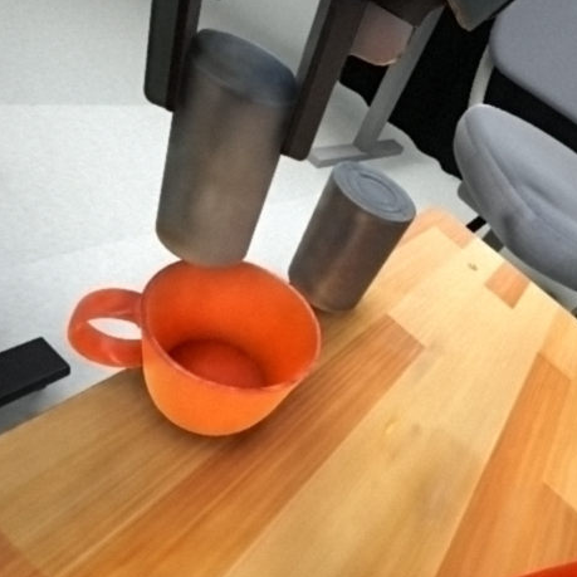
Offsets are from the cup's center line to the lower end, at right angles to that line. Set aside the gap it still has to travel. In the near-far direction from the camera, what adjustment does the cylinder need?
Move it nearer the camera.
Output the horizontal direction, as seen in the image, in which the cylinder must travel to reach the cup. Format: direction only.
right
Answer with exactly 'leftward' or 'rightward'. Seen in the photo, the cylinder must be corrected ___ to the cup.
rightward
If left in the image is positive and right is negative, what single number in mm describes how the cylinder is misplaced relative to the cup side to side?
+18 mm
